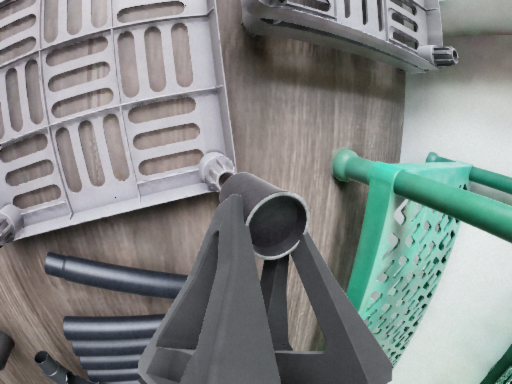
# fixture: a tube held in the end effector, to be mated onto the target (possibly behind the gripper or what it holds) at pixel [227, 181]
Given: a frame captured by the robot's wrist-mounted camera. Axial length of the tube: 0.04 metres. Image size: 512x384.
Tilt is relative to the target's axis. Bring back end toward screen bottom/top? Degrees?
Toward screen top, 2°
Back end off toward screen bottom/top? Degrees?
Toward screen bottom, 2°
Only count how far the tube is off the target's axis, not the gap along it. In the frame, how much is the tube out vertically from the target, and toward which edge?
2.1 mm, toward the top edge
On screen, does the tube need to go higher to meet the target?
No
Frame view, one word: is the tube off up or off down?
up
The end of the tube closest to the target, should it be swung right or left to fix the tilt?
It should be swung right.
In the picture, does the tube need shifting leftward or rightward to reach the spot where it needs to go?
It needs shifting rightward.
